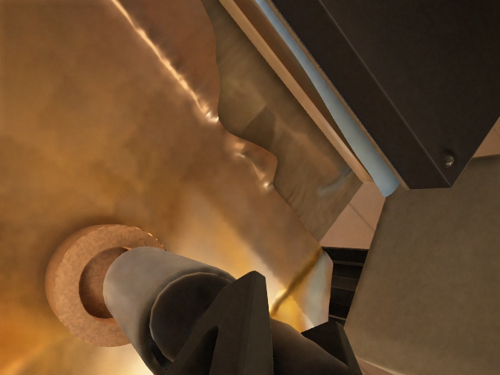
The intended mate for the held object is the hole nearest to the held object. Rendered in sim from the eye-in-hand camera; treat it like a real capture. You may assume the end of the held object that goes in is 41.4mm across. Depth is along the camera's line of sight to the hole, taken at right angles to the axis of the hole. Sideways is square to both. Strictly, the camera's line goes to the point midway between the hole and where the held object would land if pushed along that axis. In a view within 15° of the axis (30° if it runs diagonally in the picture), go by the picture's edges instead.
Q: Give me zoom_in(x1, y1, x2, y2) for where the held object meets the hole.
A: zoom_in(70, 155, 290, 375)
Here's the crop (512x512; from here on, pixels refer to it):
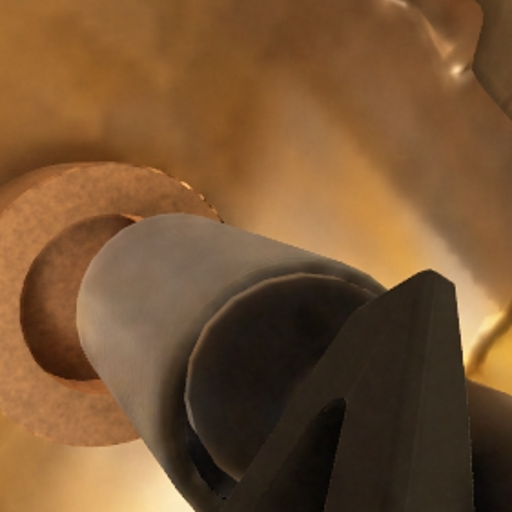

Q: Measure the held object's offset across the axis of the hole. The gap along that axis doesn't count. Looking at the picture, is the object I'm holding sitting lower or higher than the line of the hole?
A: higher

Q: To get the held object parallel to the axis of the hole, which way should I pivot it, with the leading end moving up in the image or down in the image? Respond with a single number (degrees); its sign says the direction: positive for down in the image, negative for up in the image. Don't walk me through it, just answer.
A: 4.8

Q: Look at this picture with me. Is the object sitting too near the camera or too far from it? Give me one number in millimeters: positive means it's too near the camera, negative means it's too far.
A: -5.6 mm

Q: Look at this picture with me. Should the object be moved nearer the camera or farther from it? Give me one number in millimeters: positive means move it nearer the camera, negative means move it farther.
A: +5.6 mm

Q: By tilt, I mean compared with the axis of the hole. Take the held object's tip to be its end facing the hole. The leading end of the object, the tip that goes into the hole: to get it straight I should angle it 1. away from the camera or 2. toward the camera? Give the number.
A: 2

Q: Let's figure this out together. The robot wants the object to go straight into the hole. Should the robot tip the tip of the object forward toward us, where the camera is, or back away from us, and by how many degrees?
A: Forward toward us, 3.4 degrees.

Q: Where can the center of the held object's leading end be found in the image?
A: (170, 305)

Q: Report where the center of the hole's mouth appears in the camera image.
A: (111, 303)

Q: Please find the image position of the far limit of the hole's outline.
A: (190, 334)

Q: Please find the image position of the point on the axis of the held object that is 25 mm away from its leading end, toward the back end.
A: (196, 325)

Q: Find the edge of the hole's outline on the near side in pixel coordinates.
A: (27, 270)

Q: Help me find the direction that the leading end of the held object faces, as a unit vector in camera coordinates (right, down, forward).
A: [-0.41, 0.02, 0.91]

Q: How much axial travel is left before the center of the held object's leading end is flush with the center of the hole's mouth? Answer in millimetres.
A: 24.7 mm

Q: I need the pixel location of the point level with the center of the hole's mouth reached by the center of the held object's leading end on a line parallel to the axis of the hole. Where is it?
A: (140, 294)
